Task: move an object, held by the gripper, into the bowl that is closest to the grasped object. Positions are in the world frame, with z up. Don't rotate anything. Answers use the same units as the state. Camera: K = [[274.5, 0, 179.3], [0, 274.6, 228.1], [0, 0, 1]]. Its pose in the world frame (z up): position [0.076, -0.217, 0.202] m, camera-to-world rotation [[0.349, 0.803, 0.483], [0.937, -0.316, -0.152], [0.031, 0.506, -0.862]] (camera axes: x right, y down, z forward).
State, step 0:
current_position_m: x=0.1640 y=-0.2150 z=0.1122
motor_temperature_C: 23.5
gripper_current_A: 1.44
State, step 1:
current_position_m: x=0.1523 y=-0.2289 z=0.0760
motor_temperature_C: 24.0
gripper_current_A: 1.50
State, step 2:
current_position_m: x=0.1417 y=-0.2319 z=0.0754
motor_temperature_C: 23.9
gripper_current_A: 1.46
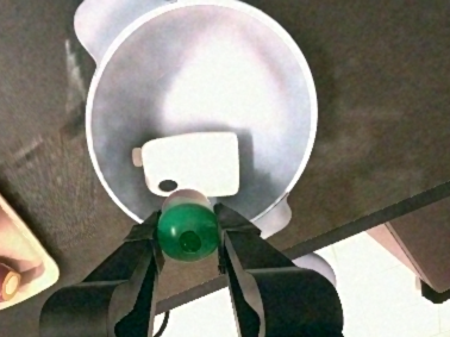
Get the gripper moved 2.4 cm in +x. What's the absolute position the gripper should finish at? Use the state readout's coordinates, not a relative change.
x=0.1657 y=-0.2319 z=0.0754
